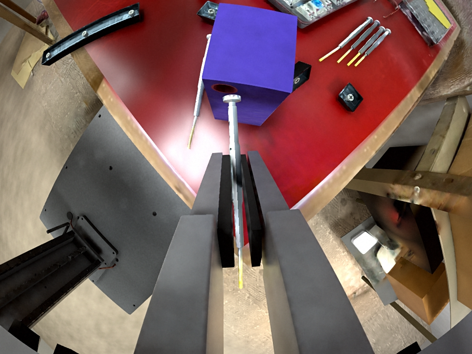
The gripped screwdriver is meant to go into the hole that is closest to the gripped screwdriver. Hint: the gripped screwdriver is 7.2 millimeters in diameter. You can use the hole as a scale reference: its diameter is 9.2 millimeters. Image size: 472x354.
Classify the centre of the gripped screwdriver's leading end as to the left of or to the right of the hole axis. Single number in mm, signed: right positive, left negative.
3.4
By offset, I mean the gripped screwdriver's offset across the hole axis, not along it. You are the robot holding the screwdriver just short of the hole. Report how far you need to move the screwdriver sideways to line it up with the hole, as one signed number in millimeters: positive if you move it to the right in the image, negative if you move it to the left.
-3.4 mm
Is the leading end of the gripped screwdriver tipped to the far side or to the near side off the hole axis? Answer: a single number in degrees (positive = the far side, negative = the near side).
-3
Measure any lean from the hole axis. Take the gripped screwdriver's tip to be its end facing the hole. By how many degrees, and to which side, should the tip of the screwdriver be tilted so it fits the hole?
12° to the right
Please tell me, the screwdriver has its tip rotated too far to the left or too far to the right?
Too far to the left.
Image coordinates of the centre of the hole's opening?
[224, 88]
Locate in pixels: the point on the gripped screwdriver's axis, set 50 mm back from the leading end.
[238, 219]
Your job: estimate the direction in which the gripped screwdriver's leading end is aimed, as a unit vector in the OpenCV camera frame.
[-0.05, -0.99, -0.14]
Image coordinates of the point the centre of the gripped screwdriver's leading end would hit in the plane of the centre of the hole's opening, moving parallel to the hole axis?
[232, 90]
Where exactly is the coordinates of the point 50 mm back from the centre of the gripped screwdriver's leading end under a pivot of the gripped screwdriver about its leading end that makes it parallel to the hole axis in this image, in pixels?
[213, 220]
